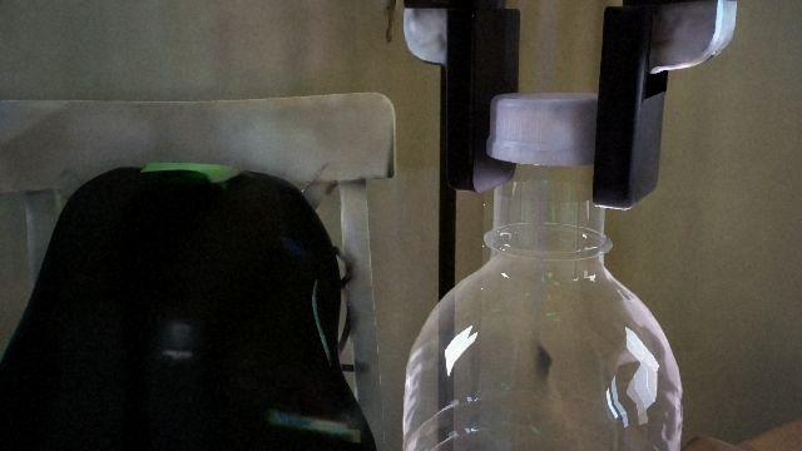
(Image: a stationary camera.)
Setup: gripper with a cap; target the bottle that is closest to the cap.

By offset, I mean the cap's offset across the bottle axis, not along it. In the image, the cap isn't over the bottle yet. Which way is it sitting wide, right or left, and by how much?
Right, 0.8 mm

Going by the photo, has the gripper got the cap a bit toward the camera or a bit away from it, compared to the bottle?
A bit toward the camera, 2.2 mm.

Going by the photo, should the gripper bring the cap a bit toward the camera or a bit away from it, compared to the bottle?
A bit away from the camera, 2.2 mm.
